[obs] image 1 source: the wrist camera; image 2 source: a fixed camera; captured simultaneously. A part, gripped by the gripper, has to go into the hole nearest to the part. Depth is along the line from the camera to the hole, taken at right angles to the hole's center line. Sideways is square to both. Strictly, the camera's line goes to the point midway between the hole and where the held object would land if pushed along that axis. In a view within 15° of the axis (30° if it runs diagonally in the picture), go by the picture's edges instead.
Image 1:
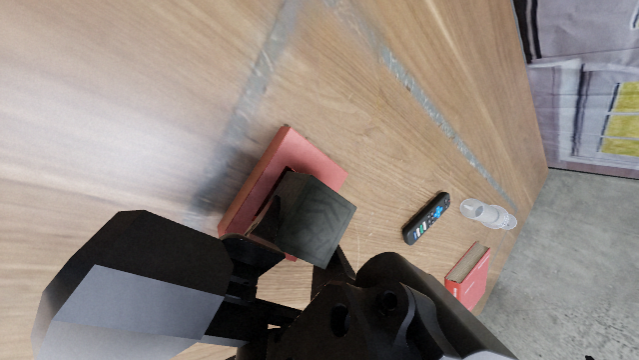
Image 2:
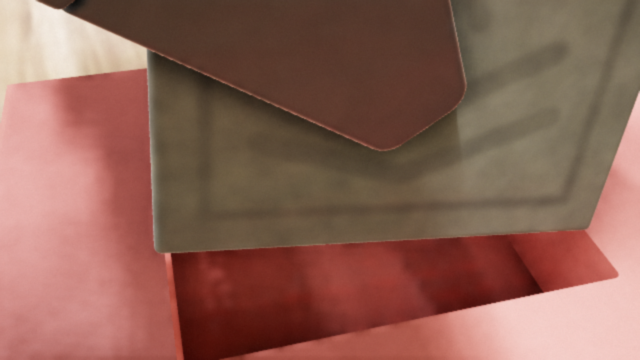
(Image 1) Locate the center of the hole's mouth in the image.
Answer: (292, 204)

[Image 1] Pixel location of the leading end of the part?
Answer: (293, 208)

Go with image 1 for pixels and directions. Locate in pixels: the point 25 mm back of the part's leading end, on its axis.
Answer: (303, 215)

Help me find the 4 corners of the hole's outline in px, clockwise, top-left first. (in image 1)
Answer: (286, 165), (326, 190), (297, 238), (251, 220)

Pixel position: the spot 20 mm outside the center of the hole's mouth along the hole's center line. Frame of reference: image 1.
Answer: (300, 212)

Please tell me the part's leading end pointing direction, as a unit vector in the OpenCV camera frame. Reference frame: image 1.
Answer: [-0.48, -0.09, 0.87]

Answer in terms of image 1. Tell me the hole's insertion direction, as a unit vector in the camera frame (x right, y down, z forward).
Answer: [-0.51, -0.25, 0.82]

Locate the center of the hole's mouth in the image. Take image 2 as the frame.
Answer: (352, 181)

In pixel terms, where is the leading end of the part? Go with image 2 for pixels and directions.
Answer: (339, 141)

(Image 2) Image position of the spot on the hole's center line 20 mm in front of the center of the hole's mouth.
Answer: (357, 73)

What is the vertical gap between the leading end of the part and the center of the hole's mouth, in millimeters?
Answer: 7.7 mm

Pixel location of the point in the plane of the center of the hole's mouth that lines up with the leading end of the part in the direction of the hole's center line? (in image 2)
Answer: (337, 180)

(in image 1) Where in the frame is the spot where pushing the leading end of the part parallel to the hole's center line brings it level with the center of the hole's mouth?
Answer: (290, 206)

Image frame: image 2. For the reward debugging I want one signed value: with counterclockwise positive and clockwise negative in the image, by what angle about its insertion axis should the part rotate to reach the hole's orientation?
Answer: 2°

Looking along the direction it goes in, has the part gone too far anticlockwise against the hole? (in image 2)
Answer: No

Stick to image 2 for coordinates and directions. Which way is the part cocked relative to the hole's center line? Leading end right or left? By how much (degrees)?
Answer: left, 4 degrees

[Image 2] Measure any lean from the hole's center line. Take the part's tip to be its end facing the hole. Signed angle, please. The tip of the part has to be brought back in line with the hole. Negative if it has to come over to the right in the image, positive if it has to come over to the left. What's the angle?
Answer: -4°

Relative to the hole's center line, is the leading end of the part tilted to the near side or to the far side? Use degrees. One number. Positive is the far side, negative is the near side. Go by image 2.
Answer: -9
